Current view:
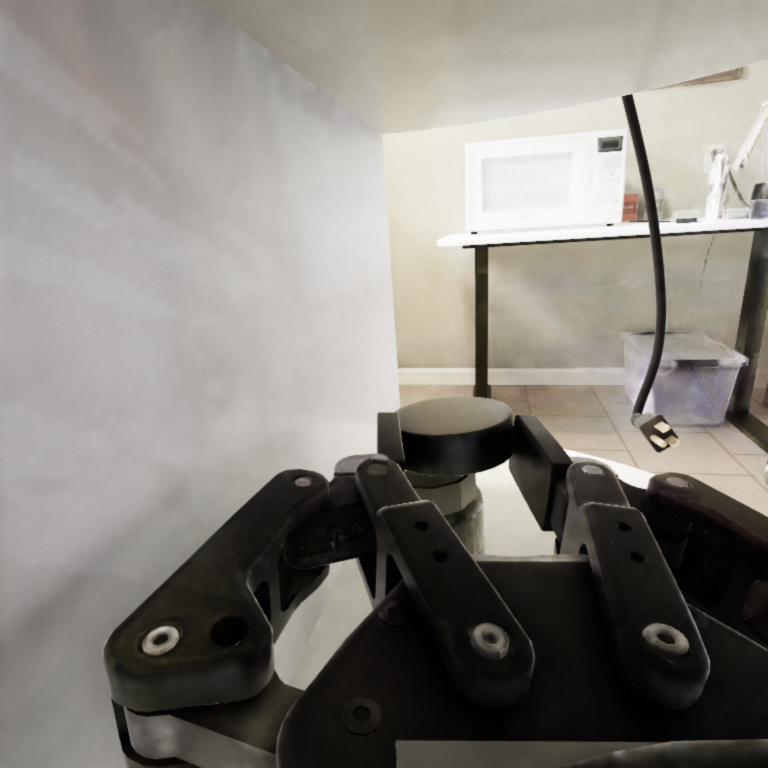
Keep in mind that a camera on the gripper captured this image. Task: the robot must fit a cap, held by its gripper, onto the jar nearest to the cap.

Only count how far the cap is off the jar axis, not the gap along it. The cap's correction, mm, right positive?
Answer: -10.3 mm
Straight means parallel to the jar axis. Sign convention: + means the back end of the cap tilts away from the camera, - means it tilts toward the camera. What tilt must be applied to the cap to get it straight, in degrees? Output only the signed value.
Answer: -4
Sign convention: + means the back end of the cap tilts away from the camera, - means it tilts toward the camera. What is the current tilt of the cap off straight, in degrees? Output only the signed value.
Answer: +4
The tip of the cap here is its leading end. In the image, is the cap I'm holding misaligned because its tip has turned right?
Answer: Yes
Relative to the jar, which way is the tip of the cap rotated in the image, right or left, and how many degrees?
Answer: Right, 3 degrees
